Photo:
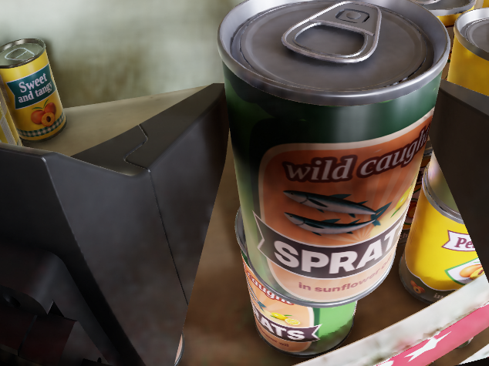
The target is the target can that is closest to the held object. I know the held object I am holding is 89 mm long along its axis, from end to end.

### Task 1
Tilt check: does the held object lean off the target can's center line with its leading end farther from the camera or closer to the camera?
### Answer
farther
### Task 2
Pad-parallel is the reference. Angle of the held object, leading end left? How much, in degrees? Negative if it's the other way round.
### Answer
0
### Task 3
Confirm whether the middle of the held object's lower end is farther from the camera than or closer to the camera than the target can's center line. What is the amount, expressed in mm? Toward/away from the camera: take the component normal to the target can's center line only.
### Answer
closer, 13 mm
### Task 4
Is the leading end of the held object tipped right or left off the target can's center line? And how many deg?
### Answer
left, 1 deg
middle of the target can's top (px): [304, 220]
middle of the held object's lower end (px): [320, 244]
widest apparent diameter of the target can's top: 138 px
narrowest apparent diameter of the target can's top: 103 px
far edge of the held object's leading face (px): [321, 190]
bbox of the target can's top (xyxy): [235, 173, 373, 277]
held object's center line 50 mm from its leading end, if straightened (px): [325, 143]
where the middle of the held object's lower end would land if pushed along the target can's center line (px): [320, 246]
